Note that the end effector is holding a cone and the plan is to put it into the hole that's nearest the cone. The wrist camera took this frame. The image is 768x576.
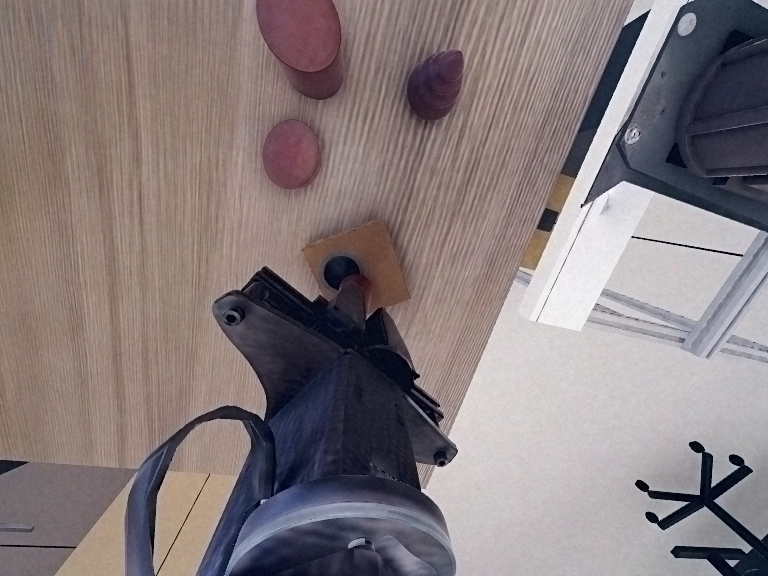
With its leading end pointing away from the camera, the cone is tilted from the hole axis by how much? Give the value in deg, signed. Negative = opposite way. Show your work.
Leading end at (356, 289)
50 mm back along its center line: (357, 318)
If it were straight, that would be at (356, 320)
The difference has a component of 1.2 px nearer to the camera
At about 1.65 px/mm, that's 1.2 / 1.65 = 0.7 mm
Its back end leans asin(0.7 / 50) = 1° that way, so its leading end points further from the camera
Answer: 1

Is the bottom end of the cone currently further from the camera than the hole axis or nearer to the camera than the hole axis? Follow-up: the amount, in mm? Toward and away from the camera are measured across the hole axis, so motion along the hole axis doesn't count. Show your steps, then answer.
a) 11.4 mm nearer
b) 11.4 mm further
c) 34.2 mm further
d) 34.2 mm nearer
Leading end at (356, 289), hole at (341, 273)
Gap along the axis ≈ 0.4 mm
Pushed straight in, it lands at (356, 289)
Its miss has a component of 15.1 px further from the camera
Scale that way ≈ 1.32 px/mm
Offset = 15.1 / 1.32 = 11.4 mm
Answer: b

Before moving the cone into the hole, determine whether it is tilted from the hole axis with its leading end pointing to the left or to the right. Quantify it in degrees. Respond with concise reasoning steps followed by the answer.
Leading end at (356, 289)
50 mm back along its center line: (357, 318)
If it were straight, that would be at (356, 320)
The difference has a component of 1.1 px to the right
At about 1.83 px/mm, that's 1.1 / 1.83 = 0.6 mm
Its back end leans asin(0.6 / 50) = 1° that way, so its leading end points to the left
Answer: left, 1 degree

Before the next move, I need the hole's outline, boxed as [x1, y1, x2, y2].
[323, 256, 359, 290]

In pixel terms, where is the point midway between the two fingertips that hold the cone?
(359, 310)

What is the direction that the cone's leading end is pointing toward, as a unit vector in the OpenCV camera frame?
[-0.12, -0.31, 0.94]

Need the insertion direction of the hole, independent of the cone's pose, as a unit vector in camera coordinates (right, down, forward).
[-0.10, -0.32, 0.94]

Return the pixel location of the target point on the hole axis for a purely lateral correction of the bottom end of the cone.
(341, 273)
